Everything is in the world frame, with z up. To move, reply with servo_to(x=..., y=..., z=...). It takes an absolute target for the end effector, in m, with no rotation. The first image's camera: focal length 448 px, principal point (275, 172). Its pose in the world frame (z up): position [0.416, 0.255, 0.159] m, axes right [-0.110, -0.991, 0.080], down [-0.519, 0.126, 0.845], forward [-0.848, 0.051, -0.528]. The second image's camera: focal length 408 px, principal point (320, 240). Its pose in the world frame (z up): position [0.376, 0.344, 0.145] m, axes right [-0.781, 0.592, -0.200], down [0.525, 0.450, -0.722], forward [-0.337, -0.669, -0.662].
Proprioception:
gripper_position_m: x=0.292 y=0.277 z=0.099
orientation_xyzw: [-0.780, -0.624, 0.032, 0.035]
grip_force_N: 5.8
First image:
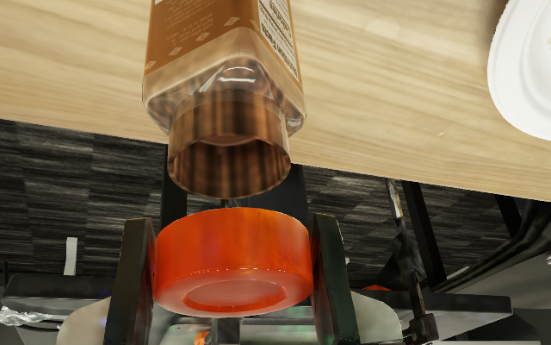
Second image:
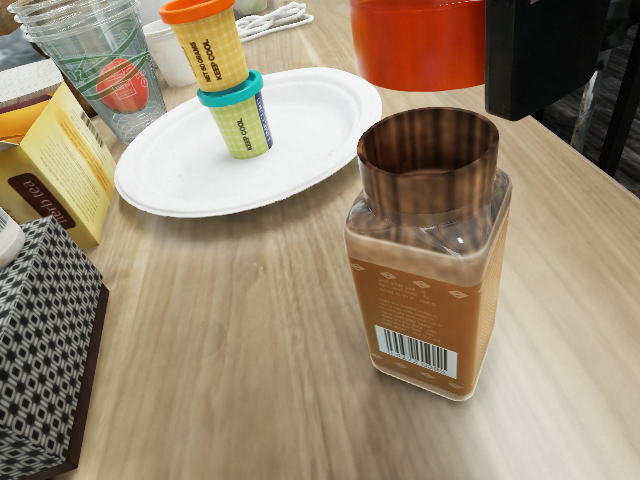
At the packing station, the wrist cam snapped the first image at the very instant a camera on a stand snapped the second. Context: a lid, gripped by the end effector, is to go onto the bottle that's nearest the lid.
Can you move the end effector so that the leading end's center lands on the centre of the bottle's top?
servo_to(x=0.300, y=0.276, z=0.079)
